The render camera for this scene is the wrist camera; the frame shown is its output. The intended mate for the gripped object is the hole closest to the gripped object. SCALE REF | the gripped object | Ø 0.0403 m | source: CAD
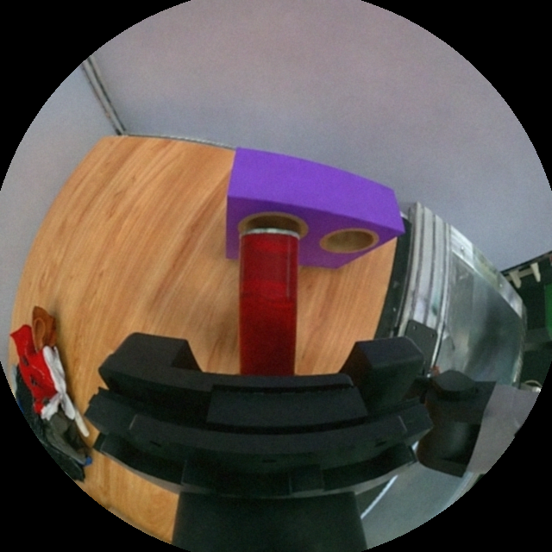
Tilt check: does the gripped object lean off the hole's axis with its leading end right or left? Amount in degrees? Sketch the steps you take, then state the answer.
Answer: Leading end at (269, 235)
50 mm back along its center line: (267, 310)
If it were straight, that would be at (267, 311)
The difference has a component of 0.4 px right
At about 1.56 px/mm, that's 0.4 / 1.56 = 0.3 mm
Its back end leans asin(0.3 / 50) = 0° that way
So: 0°
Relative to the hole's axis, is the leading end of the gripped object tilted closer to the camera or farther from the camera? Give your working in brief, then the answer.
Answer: If it were straight, the gripped object would be seen about 64° from end-on
It's seen about 77° from end-on
Its back end leans 77 - 64 = 13° farther from the camera, so its leading end points closer to the camera
So: Closer
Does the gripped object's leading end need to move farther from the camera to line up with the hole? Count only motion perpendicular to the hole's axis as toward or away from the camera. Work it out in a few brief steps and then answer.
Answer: Leading end at (269, 235), hole at (273, 230)
Gap along the axis ≈ 6.7 mm
Pushed straight in, it lands at (269, 227)
Its miss has a component of 3.3 px closer to the camera
Scale that way ≈ 0.66 px/mm
Offset = 3.3 / 0.66 = 5.0 mm
So: Yes
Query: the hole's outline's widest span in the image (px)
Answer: 58
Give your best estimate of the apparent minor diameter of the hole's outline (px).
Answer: 27
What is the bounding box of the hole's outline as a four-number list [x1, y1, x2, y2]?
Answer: [243, 215, 302, 242]
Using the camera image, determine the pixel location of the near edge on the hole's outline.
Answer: (273, 215)
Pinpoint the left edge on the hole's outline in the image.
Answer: (244, 229)
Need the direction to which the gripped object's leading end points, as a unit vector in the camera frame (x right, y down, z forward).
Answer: [0.02, -1.00, 0.02]
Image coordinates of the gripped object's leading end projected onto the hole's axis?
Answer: (272, 239)
